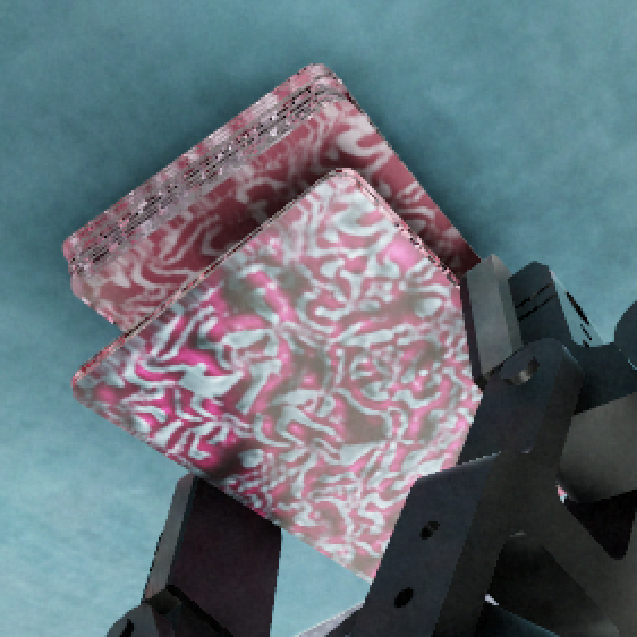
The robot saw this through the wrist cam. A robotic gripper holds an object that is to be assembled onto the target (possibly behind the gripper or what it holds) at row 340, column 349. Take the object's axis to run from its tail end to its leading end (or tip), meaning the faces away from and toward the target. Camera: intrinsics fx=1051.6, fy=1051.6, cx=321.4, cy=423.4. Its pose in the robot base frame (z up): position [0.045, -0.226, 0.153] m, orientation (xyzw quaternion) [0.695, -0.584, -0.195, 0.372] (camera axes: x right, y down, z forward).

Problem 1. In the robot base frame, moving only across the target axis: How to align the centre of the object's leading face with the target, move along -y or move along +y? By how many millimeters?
0 mm
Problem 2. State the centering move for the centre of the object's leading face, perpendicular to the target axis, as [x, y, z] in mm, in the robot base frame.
[-0.4, -0.4, 0.0]
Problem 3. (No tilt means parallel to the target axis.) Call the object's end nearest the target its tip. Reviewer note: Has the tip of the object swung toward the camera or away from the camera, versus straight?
The tip has swung 3.5° away from the camera.
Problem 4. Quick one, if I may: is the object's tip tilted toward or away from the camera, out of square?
Away
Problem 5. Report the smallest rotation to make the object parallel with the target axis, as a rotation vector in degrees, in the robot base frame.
[2, -3, 0]
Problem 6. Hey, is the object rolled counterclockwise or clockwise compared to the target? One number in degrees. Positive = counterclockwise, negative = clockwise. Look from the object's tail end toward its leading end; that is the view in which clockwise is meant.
2.9
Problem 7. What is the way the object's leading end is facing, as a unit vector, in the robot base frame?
[-0.05, -0.03, -1.00]
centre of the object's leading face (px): (369, 418)
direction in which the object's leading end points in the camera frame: [-0.15, -0.71, 0.69]
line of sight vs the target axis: 45.6 degrees
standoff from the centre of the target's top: 21 mm
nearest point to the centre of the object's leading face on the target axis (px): (370, 420)
